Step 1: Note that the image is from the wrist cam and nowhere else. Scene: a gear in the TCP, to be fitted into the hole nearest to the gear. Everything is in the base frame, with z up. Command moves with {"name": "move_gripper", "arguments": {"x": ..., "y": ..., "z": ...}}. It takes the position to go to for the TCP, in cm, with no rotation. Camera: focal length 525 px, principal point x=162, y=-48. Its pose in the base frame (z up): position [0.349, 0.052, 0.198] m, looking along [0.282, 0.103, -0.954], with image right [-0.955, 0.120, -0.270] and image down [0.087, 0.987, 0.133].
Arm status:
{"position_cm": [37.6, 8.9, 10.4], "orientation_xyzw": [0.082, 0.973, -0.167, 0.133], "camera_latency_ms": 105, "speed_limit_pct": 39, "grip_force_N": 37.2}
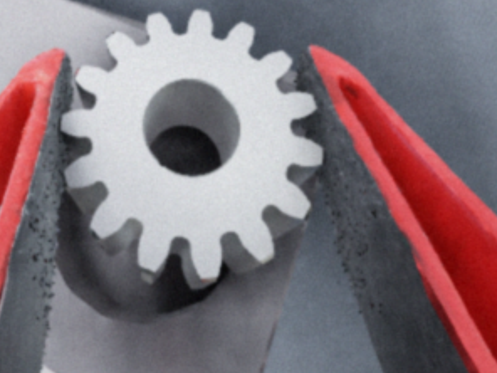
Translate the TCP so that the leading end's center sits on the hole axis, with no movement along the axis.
{"name": "move_gripper", "arguments": {"x": 38.6, "y": 9.4, "z": 10.9}}

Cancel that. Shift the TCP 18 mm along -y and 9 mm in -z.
{"name": "move_gripper", "arguments": {"x": 37.6, "y": 7.1, "z": 9.5}}
